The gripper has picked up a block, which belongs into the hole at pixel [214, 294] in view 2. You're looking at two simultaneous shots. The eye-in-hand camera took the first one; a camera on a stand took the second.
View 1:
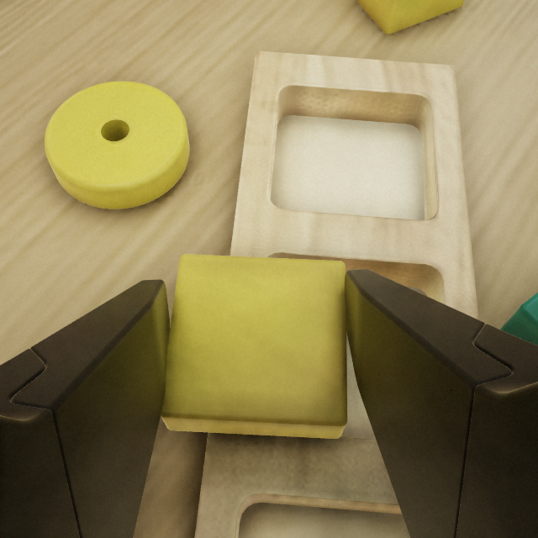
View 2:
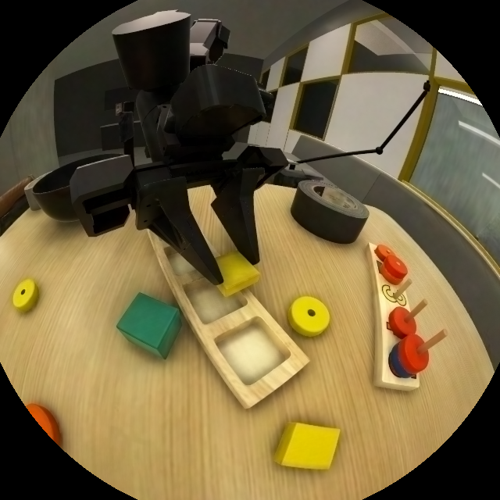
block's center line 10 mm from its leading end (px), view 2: [232, 267]
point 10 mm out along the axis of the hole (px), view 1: [358, 321]
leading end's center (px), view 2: [231, 276]
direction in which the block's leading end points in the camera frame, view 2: [-0.18, 0.76, 0.63]
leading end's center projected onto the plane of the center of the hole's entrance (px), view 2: [230, 280]
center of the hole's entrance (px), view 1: [351, 340]
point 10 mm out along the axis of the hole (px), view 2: [215, 287]
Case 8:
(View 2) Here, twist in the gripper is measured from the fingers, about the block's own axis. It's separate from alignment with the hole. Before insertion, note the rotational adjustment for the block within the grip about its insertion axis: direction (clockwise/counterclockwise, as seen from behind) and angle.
Counterclockwise, 6°
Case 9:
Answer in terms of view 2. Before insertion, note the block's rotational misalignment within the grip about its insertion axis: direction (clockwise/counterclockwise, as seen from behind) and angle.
Clockwise, 6°
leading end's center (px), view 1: [258, 353]
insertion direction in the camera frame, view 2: [-0.17, 0.75, 0.64]
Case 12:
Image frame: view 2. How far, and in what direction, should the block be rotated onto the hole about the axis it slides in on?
2 degrees clockwise
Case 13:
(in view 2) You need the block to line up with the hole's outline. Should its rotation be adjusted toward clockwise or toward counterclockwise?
It should be adjusted toward clockwise.
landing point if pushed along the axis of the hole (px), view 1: [258, 363]
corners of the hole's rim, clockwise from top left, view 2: [181, 285], [223, 269], [250, 303], [203, 325]
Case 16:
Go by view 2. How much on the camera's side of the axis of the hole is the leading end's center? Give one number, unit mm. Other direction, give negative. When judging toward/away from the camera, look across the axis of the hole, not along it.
-16.1
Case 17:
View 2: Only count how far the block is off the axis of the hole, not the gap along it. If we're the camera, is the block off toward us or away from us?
away from us
